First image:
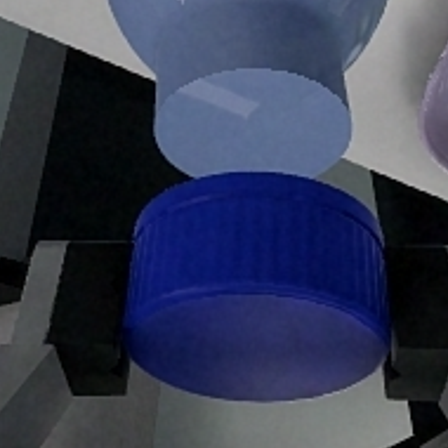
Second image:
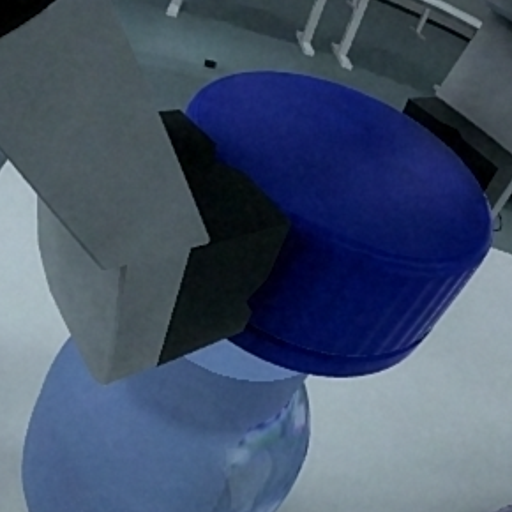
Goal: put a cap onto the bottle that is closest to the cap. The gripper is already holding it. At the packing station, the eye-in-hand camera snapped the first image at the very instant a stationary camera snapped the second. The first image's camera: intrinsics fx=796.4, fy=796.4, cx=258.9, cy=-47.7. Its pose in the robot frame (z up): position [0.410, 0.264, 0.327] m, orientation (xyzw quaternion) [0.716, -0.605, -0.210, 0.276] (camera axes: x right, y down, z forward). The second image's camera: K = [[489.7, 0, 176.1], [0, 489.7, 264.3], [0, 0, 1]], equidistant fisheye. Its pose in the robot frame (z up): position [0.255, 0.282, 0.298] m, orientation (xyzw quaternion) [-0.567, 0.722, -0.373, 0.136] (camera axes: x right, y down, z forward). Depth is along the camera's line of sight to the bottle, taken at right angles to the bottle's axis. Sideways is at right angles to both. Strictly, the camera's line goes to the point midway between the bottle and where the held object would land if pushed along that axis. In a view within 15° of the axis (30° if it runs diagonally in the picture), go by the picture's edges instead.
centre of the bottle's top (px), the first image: (253, 134)
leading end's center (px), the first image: (258, 241)
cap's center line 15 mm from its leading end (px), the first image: (255, 333)
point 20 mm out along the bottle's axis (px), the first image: (257, 241)
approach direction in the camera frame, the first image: [-0.03, -0.65, 0.76]
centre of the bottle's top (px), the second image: (238, 294)
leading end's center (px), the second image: (302, 252)
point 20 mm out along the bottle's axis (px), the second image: (282, 200)
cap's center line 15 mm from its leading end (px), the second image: (344, 163)
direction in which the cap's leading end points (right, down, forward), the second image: [-0.17, 0.68, 0.71]
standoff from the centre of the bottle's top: 16 mm
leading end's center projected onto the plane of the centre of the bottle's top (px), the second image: (262, 324)
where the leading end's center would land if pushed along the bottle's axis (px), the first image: (255, 157)

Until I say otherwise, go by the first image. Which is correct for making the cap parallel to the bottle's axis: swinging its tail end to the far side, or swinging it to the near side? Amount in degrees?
0°

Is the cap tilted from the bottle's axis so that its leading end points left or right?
right

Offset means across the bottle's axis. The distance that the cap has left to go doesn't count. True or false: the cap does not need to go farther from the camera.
True
